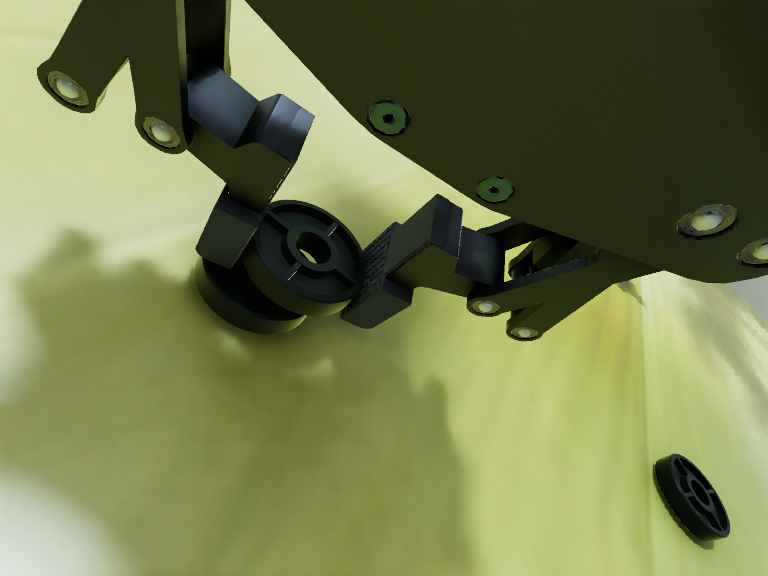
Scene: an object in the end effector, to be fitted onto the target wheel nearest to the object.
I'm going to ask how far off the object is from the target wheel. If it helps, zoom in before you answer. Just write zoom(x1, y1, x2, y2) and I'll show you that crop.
zoom(100, 100, 410, 410)
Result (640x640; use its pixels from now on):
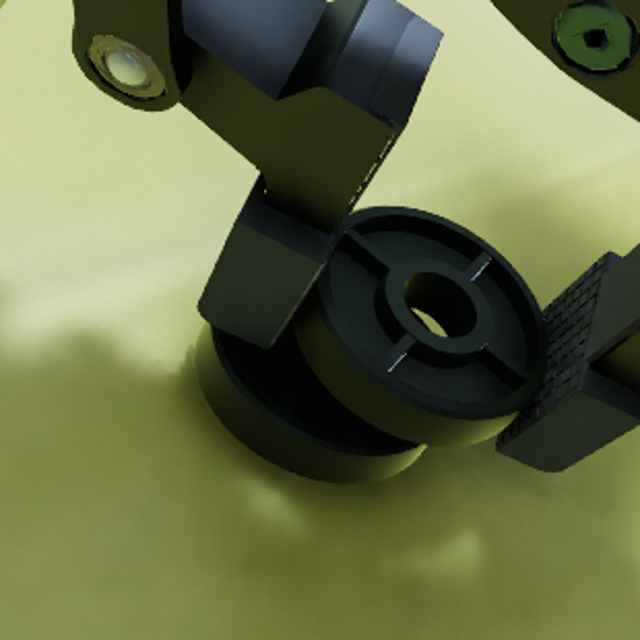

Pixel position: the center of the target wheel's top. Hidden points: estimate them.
[342, 348]

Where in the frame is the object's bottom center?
[415, 338]

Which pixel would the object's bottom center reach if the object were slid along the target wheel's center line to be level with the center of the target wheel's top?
[393, 369]

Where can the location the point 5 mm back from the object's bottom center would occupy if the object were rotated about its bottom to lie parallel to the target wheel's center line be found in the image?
[436, 307]

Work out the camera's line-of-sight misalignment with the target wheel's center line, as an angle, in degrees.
48

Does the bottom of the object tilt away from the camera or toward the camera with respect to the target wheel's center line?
Away

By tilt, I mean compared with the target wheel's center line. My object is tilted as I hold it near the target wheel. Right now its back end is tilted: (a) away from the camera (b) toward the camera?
b

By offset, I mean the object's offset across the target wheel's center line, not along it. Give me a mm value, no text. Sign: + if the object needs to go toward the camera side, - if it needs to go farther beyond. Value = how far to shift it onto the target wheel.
2

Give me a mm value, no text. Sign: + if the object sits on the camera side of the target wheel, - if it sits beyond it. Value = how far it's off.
-2

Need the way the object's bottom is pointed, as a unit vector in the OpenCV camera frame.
[-0.55, 0.53, 0.64]

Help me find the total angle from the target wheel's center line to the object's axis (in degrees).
5
